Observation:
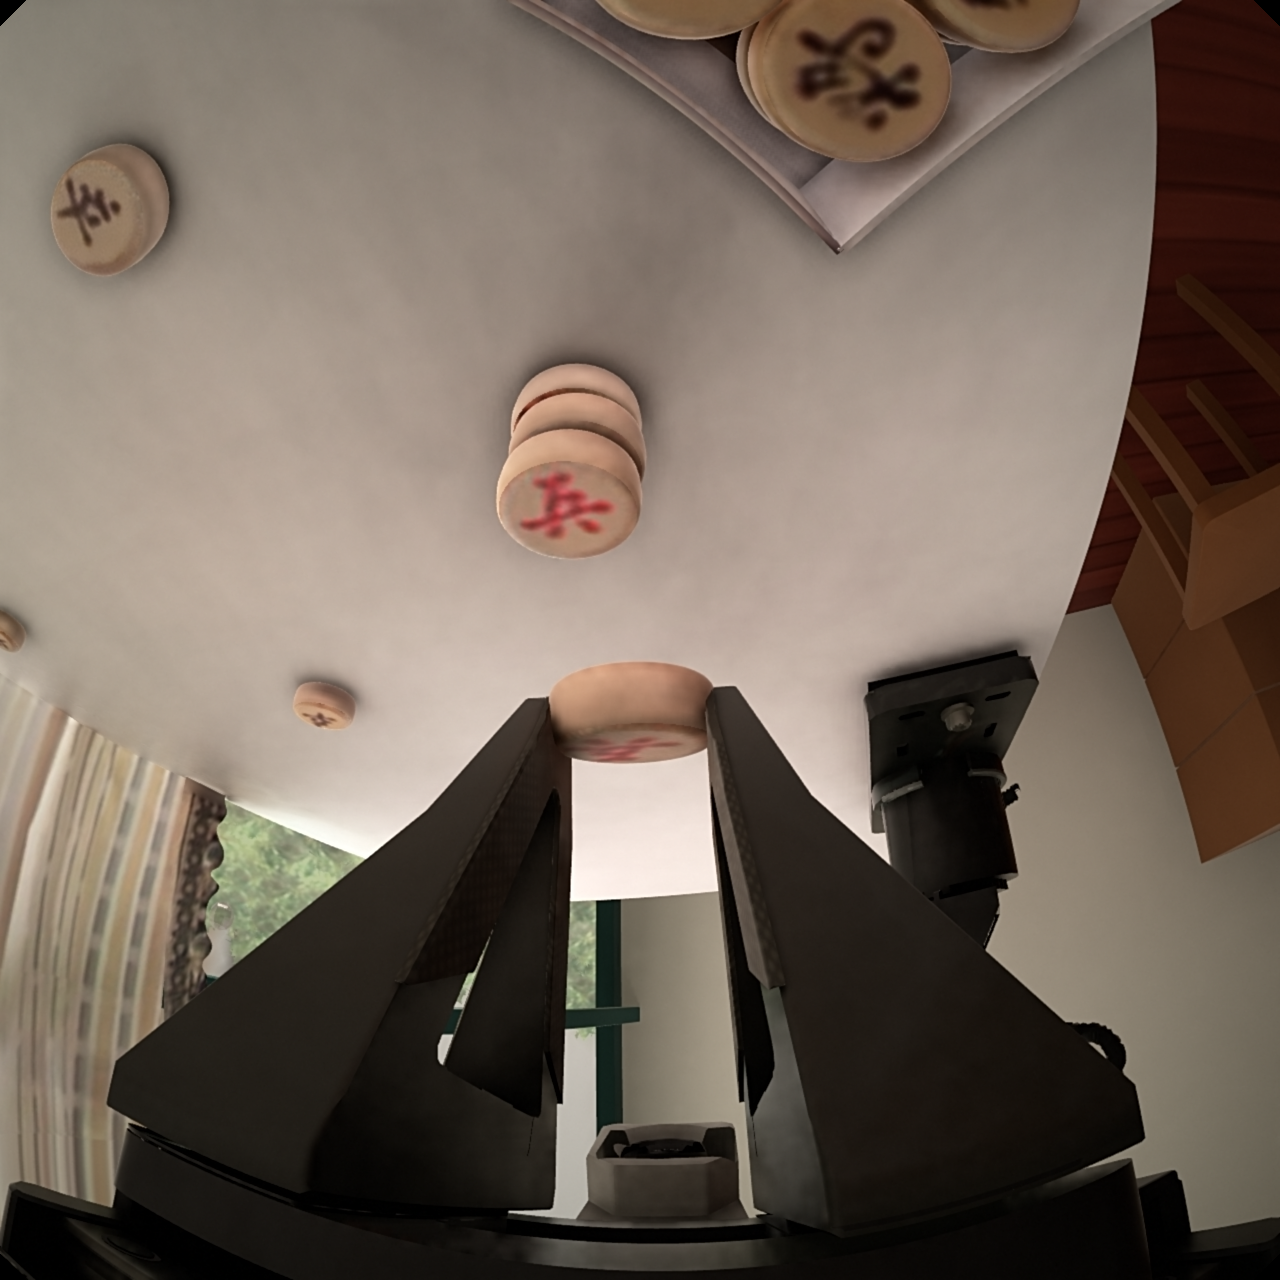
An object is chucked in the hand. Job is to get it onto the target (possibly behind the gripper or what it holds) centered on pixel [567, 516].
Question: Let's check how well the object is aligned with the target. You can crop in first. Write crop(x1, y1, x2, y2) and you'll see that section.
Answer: crop(370, 380, 780, 790)
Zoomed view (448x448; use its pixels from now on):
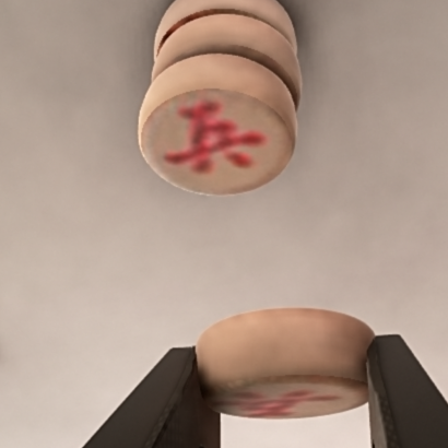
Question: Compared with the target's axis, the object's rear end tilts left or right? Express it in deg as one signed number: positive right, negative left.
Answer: 2
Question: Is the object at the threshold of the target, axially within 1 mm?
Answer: No
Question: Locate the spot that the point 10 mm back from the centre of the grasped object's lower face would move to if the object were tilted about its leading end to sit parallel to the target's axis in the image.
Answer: (286, 399)
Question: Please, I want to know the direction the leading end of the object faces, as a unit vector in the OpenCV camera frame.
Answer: [-0.04, -0.92, 0.40]
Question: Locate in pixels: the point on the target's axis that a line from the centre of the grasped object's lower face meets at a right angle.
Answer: (203, 310)
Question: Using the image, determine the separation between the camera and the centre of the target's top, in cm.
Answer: 11.0 cm
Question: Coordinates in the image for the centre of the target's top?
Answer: (215, 149)
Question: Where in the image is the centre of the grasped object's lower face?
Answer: (285, 335)
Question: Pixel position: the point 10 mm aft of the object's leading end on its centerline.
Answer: (288, 402)
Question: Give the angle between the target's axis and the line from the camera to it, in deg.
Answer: 46
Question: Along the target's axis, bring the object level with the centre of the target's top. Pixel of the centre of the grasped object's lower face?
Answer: (284, 178)
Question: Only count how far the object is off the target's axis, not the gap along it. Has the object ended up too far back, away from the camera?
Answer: Yes
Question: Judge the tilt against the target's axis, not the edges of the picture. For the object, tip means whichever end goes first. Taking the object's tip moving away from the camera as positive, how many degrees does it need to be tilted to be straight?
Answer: 10°
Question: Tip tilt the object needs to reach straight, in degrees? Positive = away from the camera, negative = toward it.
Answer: +10°
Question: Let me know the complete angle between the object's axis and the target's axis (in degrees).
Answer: 10
